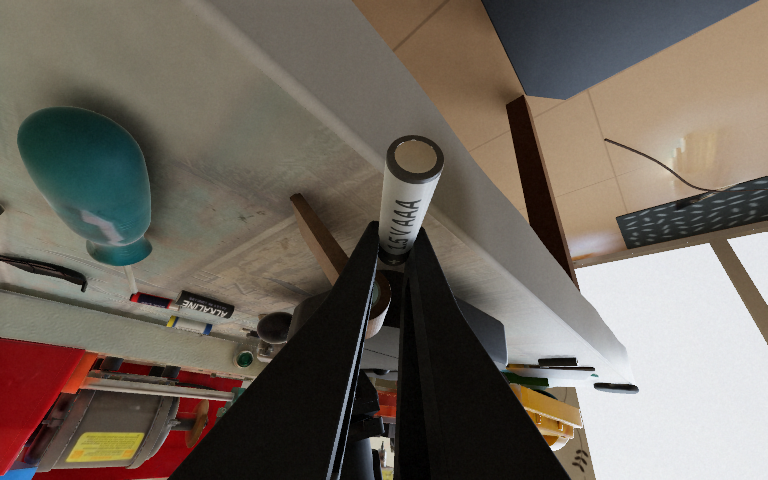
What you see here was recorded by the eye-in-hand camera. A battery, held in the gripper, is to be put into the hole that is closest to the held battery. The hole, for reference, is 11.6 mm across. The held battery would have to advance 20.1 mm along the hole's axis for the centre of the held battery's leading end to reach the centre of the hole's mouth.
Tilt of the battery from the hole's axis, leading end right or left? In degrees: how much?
Right, 1°
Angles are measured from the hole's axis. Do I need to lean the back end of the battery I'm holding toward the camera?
No.
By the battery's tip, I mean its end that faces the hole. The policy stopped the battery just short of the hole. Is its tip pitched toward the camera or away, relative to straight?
Its tip is pitched away from the camera.
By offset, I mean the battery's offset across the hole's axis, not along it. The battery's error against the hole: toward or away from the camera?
Away
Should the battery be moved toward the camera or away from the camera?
toward the camera
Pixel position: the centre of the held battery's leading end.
(392, 252)
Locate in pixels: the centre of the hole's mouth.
(362, 292)
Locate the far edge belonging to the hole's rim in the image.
(365, 277)
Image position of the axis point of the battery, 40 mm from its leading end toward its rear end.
(412, 171)
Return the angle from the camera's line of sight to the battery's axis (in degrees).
23°
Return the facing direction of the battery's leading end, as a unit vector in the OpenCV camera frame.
[-0.06, 0.42, 0.90]
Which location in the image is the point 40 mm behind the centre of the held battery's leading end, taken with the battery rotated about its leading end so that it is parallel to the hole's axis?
(417, 156)
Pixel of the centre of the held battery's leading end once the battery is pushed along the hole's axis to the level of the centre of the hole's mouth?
(386, 277)
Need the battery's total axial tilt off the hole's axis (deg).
6°
